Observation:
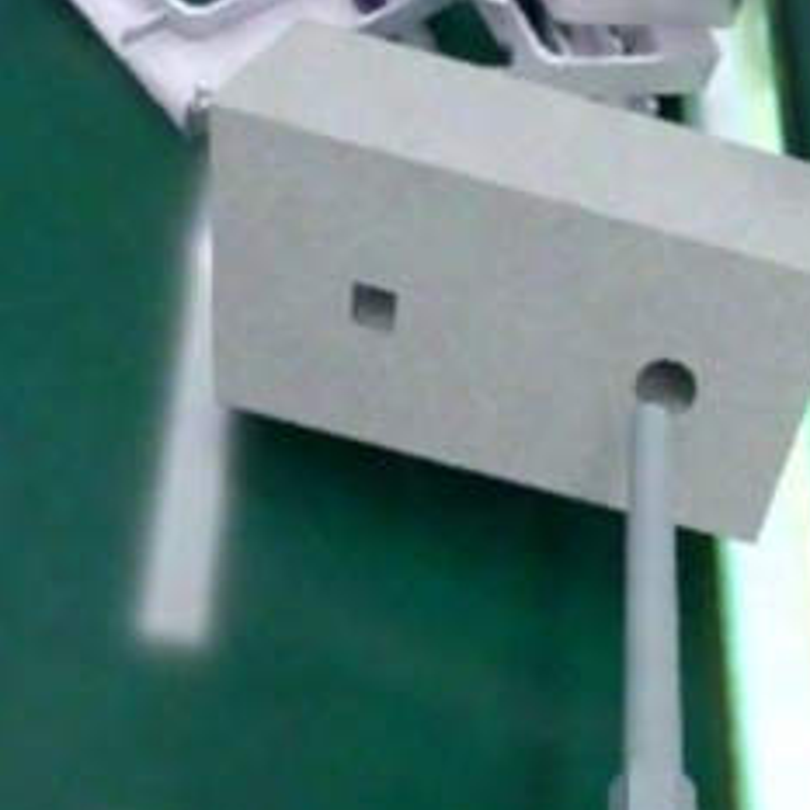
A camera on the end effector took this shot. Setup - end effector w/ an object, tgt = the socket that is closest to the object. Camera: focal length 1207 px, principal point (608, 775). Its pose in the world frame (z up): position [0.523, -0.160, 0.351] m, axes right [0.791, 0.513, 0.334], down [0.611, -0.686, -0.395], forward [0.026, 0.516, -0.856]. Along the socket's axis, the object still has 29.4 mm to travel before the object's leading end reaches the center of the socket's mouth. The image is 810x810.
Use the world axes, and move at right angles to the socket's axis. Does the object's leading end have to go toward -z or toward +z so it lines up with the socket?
-z

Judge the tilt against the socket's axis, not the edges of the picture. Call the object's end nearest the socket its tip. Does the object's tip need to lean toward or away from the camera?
It needs to lean toward the camera.

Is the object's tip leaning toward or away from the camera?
It's leaning away from the camera.

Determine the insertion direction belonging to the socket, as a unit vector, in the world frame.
[-0.31, 0.91, -0.28]

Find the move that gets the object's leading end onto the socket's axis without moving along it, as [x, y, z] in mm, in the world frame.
[4.3, -1.0, -8.0]

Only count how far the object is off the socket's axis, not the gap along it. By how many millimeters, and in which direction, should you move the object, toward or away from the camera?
9.0 mm away from the camera

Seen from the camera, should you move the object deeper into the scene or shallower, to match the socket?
Deeper

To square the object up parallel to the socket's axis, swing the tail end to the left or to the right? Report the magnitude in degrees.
Left, 6 degrees

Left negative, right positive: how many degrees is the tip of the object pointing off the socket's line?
-6°
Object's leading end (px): (649, 421)
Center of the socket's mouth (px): (666, 388)
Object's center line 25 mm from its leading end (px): (650, 499)
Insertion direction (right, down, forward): [0.13, -0.70, 0.70]
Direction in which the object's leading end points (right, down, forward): [0.02, -0.70, 0.72]
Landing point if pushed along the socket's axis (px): (666, 343)
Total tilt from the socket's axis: 6 degrees
